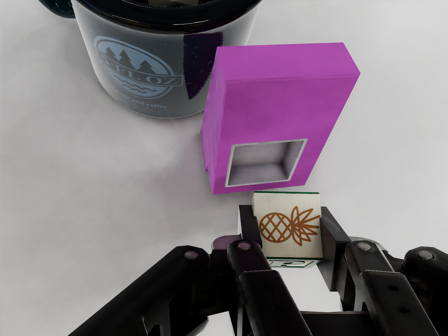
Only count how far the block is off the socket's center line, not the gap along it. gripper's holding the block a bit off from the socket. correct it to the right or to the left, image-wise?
to the left
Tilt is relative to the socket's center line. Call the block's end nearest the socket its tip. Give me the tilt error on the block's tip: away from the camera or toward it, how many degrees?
Toward the camera, 9°
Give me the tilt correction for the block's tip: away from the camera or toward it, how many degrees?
Away from the camera, 9°
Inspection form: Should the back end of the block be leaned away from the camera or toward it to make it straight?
The back end should be leaned 9° toward the camera.
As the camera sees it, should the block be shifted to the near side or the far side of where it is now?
the near side
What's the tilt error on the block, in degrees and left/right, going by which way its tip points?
13° right
